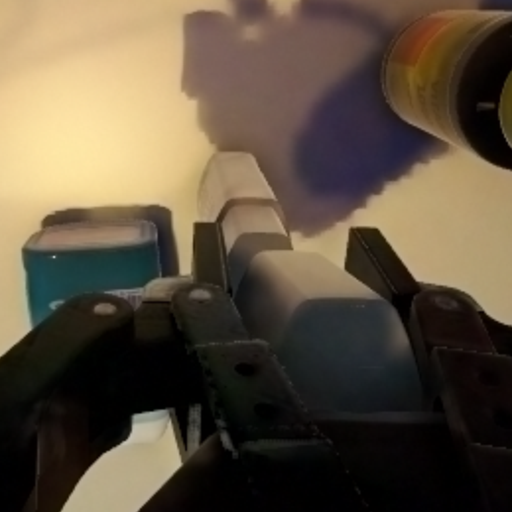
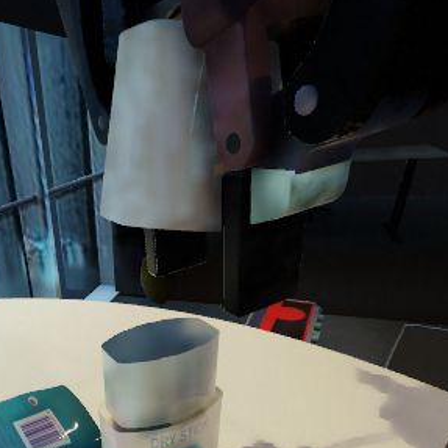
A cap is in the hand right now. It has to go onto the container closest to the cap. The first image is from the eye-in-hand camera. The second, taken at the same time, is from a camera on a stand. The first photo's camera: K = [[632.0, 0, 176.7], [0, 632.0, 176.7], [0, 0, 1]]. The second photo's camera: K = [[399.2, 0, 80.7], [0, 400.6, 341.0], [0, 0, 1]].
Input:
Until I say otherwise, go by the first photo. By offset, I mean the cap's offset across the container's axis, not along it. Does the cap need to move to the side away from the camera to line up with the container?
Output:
Yes
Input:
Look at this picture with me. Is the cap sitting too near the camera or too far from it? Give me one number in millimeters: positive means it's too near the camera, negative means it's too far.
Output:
+4.8 mm
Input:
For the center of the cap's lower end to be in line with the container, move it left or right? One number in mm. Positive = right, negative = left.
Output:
-2.8
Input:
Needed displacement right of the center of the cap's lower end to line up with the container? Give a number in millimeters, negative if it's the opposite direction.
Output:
-2.8
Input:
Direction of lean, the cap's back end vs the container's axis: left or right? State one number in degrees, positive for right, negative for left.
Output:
5.7
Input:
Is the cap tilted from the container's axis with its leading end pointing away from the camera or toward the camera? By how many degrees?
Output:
Away, 9.8°
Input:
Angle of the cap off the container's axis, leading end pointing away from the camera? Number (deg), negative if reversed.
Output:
9.8
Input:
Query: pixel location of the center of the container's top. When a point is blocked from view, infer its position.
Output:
(259, 295)
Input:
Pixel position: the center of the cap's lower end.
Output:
(285, 345)
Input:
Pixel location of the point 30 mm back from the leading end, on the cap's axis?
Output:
(320, 398)
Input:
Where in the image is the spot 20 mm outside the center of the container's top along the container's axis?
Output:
(269, 328)
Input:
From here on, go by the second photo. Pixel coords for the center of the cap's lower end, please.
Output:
(177, 221)
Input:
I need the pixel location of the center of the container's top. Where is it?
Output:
(160, 337)
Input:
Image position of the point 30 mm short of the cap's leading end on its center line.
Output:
(200, 103)
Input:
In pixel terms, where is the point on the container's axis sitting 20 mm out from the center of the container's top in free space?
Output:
(160, 281)
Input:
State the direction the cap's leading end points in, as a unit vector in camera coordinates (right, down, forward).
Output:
[-0.09, 0.89, 0.45]
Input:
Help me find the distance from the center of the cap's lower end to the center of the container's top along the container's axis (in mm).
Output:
37.9 mm
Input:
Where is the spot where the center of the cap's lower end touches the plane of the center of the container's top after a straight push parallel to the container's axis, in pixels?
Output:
(176, 334)
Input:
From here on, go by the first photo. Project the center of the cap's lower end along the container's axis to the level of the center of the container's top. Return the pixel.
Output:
(264, 278)
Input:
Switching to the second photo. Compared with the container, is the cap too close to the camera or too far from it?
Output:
Too far
